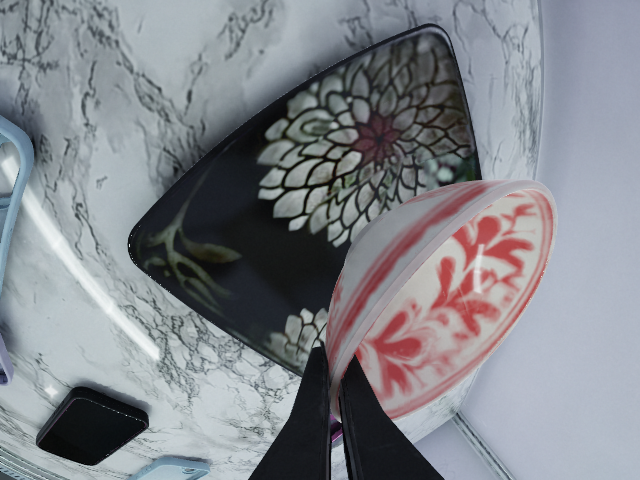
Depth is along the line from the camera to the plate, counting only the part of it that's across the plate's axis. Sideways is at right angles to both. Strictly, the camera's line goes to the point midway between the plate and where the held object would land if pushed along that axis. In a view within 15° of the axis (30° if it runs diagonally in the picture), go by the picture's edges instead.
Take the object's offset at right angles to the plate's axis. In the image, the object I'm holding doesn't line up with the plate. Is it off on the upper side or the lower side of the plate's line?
upper
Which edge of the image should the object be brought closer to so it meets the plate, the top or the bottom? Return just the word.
bottom
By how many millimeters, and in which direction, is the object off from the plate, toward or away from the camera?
15.1 mm toward the camera
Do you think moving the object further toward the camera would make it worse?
Yes
